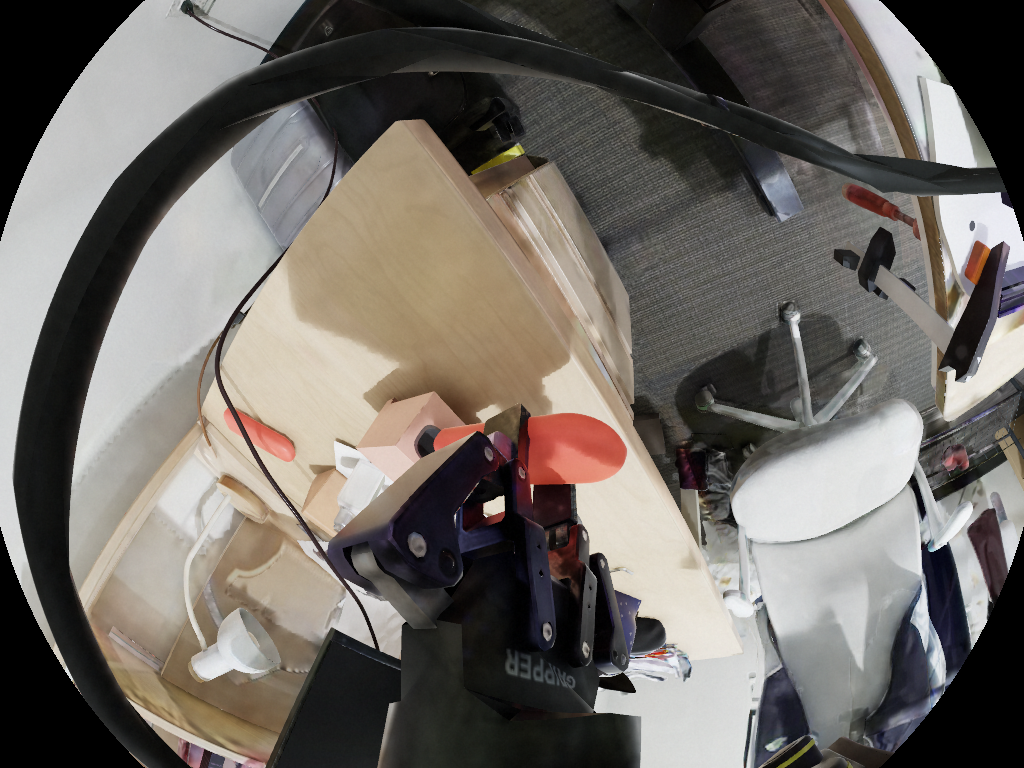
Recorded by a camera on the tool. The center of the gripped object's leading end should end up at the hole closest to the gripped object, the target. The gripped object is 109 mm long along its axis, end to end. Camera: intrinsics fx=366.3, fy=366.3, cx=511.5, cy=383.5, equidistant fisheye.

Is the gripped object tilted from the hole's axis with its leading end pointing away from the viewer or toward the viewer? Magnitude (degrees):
0°

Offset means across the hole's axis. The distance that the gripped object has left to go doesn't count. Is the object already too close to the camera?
No

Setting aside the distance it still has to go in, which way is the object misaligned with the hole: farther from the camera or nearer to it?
Farther
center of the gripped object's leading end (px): (459, 456)
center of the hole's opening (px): (445, 457)
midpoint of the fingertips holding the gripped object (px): (532, 443)
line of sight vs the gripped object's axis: 36°
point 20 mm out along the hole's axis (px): (464, 457)
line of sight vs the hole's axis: 35°
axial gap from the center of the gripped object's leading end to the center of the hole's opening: 13 mm
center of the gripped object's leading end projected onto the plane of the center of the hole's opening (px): (447, 456)
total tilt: 1°
